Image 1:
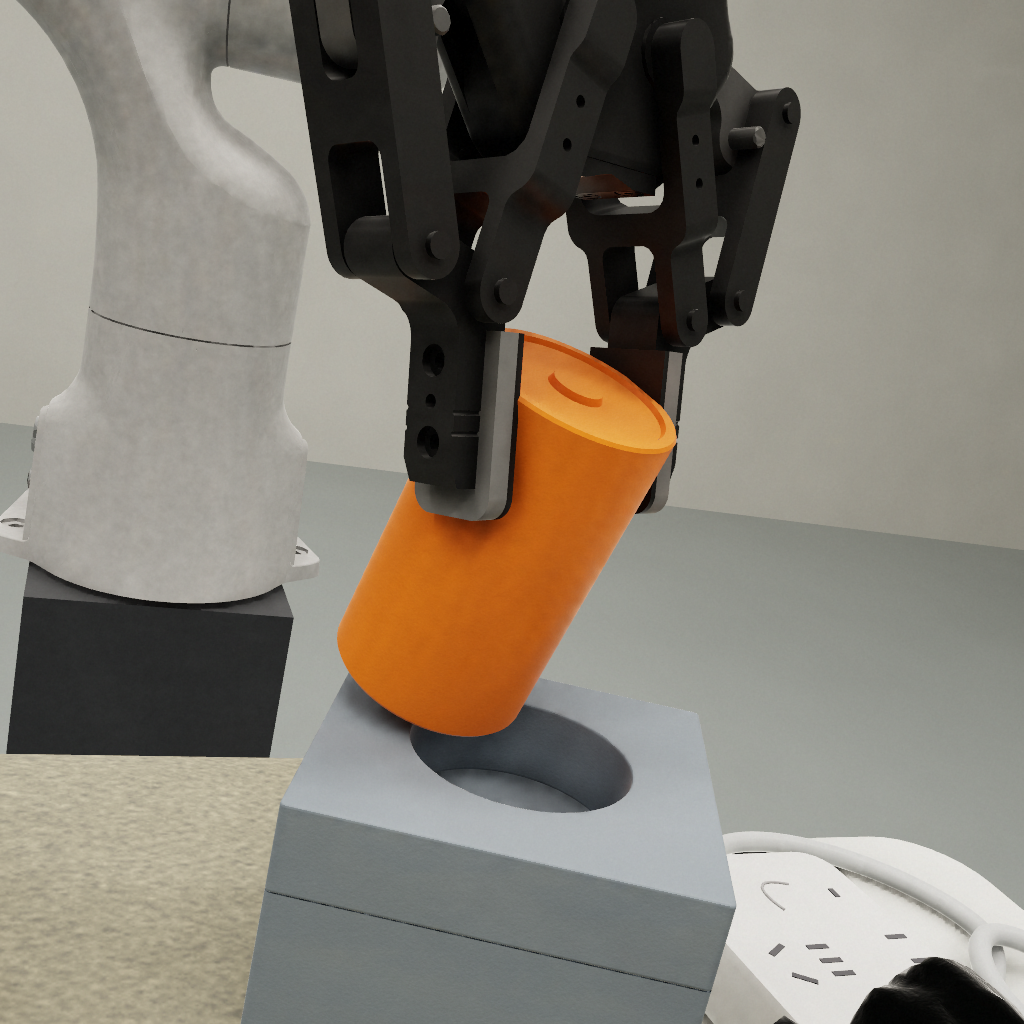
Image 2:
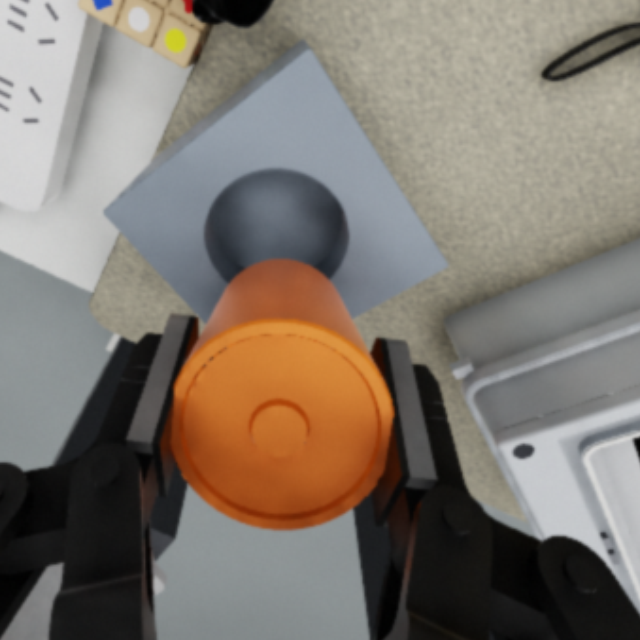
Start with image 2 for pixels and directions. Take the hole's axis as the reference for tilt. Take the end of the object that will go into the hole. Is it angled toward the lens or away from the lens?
Away from the lens

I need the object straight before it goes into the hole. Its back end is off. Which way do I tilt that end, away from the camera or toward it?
Away from the camera.

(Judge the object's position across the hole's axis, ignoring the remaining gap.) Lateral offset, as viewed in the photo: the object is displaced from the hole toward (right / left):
Right

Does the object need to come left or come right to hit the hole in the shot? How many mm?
Left, 3 mm

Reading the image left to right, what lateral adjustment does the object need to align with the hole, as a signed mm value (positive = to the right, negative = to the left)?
-3 mm

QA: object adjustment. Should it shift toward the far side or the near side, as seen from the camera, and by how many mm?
Near side, 30 mm

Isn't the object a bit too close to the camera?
No

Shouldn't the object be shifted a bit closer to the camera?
Yes
